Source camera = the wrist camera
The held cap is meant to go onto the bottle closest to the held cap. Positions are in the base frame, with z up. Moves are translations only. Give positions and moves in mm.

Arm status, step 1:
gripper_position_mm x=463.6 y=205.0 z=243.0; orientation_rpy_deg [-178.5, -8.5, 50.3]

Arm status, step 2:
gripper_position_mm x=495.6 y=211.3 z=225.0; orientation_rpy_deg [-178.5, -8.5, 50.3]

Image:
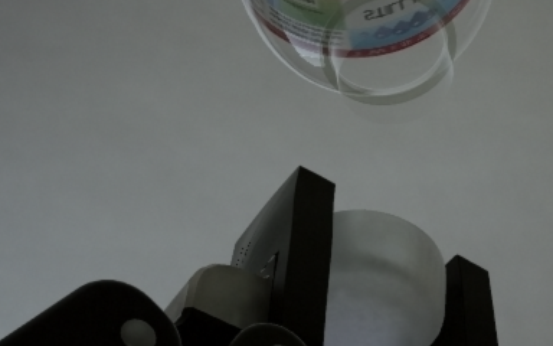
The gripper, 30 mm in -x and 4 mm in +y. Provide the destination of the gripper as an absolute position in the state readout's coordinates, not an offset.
x=465.6 y=215.3 z=225.0
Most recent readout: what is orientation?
[-178.5, -8.5, 50.3]
